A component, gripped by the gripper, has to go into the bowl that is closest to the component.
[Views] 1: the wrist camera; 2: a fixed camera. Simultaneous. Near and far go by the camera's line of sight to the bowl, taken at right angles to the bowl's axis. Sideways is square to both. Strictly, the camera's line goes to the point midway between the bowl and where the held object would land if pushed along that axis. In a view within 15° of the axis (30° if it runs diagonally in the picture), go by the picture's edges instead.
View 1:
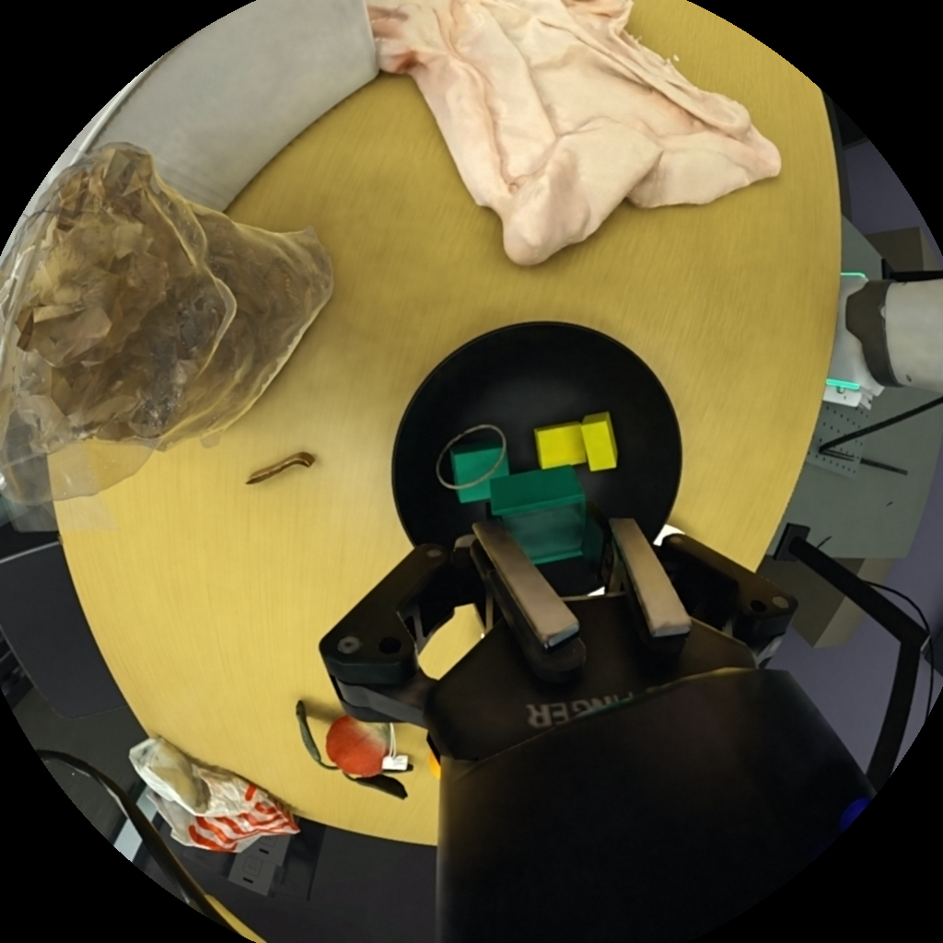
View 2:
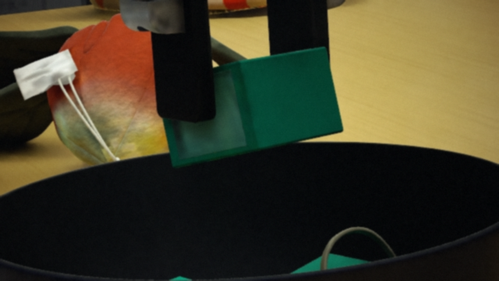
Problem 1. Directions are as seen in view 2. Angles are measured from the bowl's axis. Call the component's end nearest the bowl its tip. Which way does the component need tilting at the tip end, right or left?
Left

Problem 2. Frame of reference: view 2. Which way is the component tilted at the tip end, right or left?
Right

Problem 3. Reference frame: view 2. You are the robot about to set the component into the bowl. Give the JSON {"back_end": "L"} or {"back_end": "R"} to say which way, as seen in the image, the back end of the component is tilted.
{"back_end": "L"}

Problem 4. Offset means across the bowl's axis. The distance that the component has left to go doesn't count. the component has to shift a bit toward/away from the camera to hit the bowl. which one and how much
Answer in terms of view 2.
toward, 10.2 mm

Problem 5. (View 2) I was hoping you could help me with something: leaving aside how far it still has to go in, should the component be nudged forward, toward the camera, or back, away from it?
forward

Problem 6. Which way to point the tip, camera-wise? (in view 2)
Away from the camera.

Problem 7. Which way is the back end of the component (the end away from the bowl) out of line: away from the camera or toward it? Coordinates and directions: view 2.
Away from the camera

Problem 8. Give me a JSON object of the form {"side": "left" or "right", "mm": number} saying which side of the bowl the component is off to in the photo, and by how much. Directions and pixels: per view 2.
{"side": "right", "mm": 5.0}

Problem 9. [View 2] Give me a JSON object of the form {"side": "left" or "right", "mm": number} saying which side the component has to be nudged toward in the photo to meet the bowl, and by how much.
{"side": "left", "mm": 5.0}

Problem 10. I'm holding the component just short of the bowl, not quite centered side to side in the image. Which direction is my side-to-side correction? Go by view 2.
Leftward.
